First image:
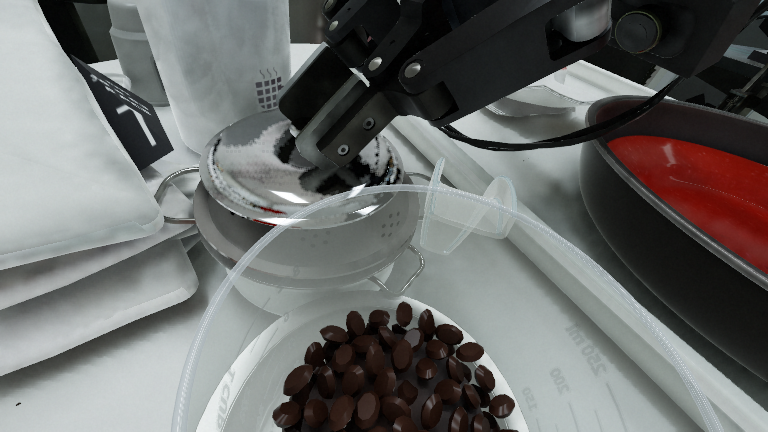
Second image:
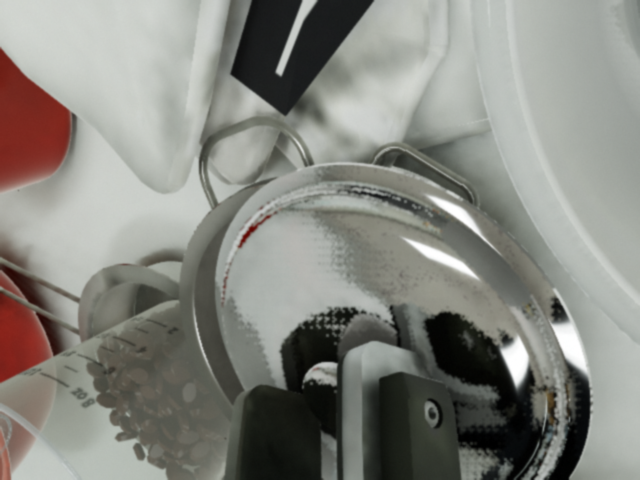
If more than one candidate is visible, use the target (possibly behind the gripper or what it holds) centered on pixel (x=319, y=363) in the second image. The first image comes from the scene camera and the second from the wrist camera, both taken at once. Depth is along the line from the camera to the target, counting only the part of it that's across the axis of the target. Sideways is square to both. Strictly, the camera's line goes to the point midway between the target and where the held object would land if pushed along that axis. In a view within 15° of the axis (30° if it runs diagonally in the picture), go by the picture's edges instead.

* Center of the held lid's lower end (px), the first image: x=309, y=158
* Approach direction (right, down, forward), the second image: [0.51, -0.37, 0.78]
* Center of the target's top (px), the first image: x=315, y=188
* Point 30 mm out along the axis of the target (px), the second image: x=251, y=435
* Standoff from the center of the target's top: 3.4 mm

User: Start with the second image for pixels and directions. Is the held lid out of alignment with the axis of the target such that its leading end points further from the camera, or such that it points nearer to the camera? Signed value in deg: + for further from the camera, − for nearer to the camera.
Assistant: -1
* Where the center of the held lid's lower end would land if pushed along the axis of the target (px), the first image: x=309, y=163
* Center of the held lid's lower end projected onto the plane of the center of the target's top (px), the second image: x=377, y=350
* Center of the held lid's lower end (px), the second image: x=371, y=358

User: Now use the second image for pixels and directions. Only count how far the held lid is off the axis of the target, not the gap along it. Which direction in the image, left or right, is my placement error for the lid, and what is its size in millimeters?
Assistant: Right, 8.9 mm

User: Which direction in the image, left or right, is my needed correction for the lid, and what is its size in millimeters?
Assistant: Left, 8.9 mm
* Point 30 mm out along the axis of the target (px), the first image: x=316, y=129

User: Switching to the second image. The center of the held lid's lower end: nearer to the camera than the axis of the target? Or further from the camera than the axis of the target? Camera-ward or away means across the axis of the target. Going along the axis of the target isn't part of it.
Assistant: Nearer

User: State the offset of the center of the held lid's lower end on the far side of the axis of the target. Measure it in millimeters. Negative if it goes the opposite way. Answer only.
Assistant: -17.7
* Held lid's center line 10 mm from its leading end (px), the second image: x=351, y=381

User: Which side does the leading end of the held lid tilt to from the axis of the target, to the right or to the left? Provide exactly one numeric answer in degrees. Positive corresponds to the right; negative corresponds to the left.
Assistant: 1

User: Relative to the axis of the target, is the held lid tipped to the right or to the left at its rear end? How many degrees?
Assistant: 1° left

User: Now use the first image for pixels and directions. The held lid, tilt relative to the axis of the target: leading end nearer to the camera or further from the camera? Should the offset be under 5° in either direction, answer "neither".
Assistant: neither

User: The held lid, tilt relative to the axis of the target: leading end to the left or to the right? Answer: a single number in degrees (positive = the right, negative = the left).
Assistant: 0
